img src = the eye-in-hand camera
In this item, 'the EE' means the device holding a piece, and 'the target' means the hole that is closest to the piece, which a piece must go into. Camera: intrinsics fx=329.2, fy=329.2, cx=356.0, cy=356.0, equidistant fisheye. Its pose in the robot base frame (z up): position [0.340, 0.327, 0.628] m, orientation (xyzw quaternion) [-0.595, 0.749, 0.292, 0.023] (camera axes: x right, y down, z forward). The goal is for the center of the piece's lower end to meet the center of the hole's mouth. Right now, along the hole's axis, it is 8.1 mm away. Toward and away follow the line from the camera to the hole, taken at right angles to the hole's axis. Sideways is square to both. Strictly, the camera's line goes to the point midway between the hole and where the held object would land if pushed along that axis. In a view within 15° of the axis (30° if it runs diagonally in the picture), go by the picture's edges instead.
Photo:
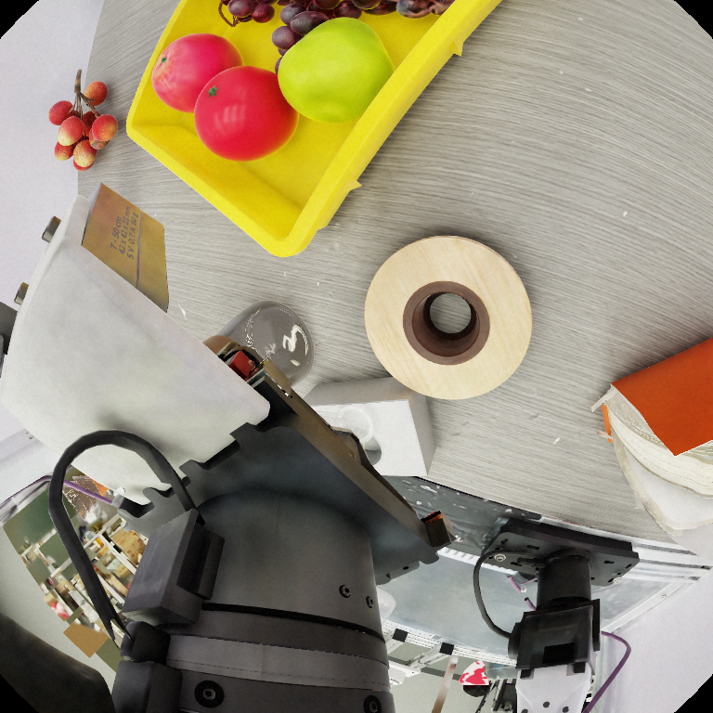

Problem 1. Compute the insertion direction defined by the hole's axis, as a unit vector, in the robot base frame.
[0.00, 0.00, -1.00]
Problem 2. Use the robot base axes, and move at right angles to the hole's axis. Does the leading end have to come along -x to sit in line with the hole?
Yes
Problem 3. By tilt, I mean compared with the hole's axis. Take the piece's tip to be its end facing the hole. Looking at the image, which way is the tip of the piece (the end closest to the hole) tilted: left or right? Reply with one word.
right
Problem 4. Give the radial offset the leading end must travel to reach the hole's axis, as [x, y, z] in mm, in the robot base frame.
[-30.6, 12.2, 0.0]
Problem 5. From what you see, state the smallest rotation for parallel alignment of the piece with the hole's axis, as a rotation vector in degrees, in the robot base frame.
[4, -10, 0]
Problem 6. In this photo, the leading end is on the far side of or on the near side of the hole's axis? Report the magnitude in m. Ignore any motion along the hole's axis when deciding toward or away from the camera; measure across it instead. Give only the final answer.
Near side, 0.0308 m
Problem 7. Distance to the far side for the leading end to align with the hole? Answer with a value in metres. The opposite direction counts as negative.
0.0308
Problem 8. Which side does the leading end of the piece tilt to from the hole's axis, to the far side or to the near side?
Far side
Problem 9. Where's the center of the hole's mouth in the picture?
(357, 447)
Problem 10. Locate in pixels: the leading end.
(355, 424)
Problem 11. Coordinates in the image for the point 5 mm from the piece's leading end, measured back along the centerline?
(352, 427)
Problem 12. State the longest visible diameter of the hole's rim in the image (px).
51 px
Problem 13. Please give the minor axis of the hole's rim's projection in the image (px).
35 px
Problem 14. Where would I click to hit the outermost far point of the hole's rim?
(347, 461)
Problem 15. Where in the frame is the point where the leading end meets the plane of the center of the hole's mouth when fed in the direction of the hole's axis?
(359, 418)
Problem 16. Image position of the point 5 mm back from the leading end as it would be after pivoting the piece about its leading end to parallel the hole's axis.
(353, 428)
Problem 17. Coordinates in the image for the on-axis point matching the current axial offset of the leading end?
(353, 453)
